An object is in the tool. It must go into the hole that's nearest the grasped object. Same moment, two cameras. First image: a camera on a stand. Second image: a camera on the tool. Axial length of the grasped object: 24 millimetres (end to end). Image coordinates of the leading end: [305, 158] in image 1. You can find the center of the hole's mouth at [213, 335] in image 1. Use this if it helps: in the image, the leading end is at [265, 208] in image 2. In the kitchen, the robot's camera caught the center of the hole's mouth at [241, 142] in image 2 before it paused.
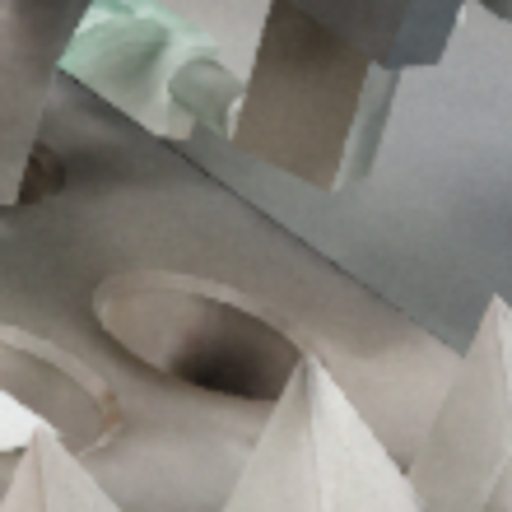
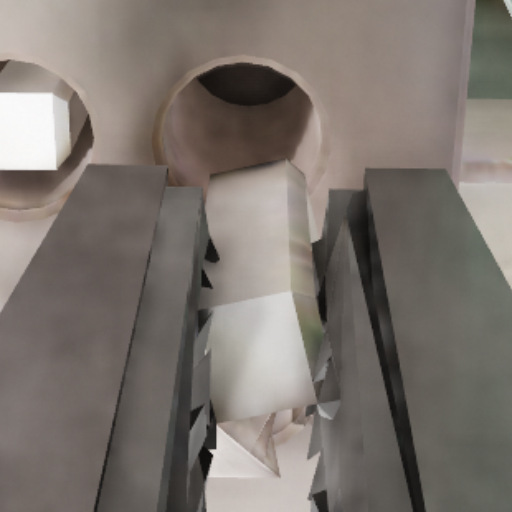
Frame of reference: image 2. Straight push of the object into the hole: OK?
No. Tilt the object's back end 4 deg farther from the camera, pivoting on its leading end. Then guide it straight in.
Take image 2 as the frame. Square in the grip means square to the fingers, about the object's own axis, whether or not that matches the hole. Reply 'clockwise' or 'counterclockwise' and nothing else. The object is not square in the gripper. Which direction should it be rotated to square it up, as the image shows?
clockwise
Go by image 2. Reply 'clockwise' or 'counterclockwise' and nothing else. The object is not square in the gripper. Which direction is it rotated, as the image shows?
counterclockwise
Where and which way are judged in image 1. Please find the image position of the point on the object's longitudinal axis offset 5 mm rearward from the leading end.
[329, 78]
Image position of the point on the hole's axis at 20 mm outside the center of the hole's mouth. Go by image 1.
[323, 30]
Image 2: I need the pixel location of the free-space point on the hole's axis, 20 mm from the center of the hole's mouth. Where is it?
[234, 249]
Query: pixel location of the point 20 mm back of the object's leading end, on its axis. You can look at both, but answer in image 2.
[263, 327]
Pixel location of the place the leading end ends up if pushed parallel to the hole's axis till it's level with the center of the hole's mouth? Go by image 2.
[266, 148]
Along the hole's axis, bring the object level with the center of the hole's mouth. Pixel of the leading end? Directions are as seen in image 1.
[241, 334]
